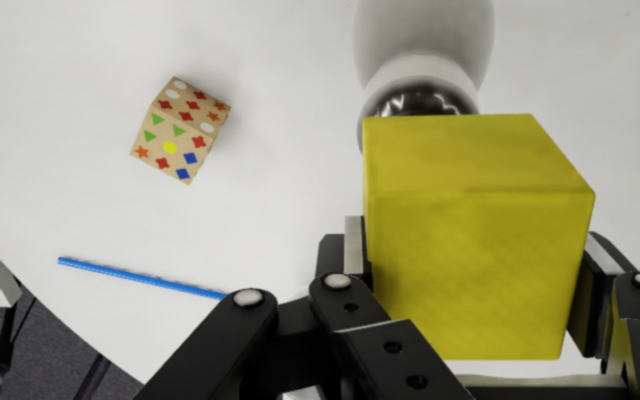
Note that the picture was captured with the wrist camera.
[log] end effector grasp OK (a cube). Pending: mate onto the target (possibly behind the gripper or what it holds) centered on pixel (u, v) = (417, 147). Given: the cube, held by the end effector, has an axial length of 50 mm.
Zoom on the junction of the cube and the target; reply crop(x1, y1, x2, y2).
crop(250, 40, 590, 380)
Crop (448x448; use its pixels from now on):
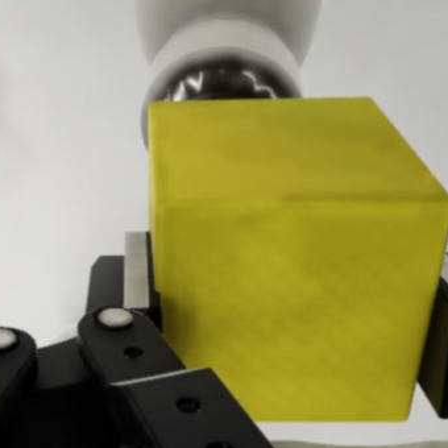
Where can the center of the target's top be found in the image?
x=220, y=141
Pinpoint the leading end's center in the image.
x=252, y=195
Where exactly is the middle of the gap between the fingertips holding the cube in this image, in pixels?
x=262, y=269
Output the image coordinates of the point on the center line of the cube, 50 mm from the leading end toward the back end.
x=292, y=322
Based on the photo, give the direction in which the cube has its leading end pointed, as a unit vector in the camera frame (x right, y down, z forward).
[0.04, -0.48, 0.88]
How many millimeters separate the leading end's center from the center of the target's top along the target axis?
17.1 mm
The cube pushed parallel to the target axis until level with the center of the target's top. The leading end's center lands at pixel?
x=251, y=157
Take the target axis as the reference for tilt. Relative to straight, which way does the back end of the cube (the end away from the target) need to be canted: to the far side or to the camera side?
Far side
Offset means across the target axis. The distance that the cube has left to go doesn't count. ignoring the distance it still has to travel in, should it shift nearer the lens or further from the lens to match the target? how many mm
nearer the lens, 4.7 mm
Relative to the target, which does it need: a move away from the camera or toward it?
toward
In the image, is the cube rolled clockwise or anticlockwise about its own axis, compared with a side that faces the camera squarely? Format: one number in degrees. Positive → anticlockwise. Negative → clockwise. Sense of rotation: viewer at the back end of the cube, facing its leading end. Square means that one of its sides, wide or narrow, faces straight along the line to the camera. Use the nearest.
-19
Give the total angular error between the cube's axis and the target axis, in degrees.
10°
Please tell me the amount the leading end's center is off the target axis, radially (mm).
9.0 mm
